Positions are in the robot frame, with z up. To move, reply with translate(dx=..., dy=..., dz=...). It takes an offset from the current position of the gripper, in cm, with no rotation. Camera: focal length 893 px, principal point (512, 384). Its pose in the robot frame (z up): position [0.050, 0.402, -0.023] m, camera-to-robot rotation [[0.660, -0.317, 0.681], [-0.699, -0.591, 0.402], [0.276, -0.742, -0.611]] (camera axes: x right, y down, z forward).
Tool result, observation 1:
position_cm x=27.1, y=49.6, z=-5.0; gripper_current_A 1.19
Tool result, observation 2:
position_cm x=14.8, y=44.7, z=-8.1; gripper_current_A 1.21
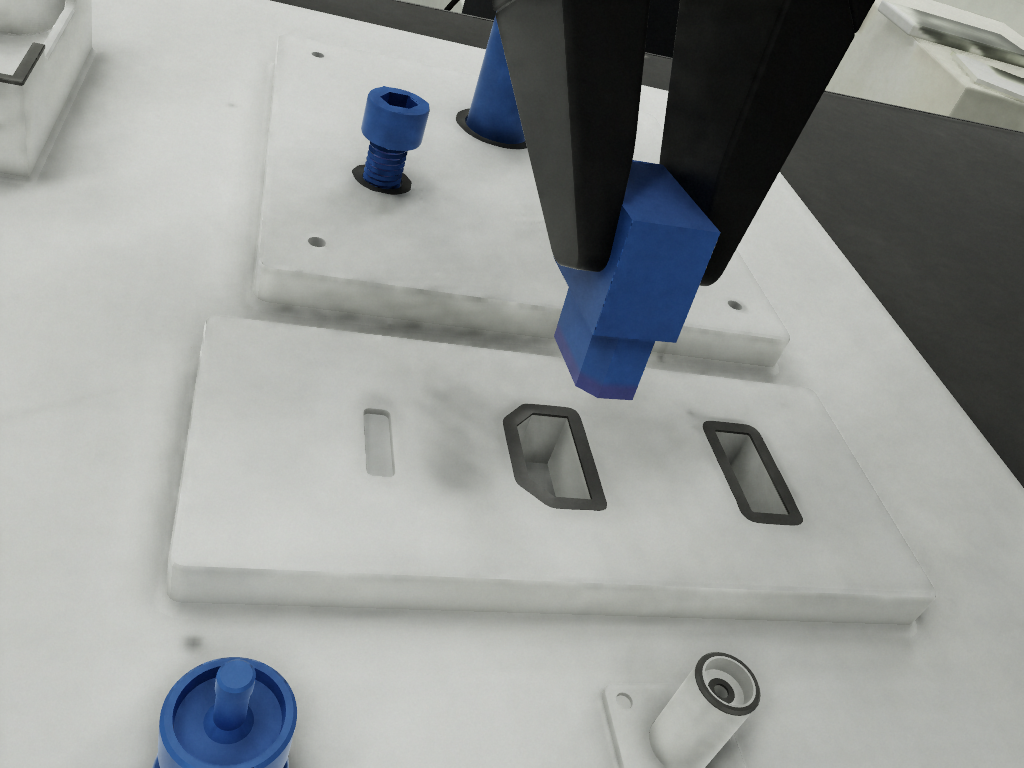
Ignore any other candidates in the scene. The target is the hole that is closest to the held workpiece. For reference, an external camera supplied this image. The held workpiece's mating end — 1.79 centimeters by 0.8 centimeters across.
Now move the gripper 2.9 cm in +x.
translate(dx=2.9, dy=0.0, dz=0.0)

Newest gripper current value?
1.21 A

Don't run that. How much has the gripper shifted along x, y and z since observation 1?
x=-12.3, y=-4.9, z=-3.1

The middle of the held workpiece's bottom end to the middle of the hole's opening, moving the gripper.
translate(dx=0.0, dy=0.0, dz=-1.9)
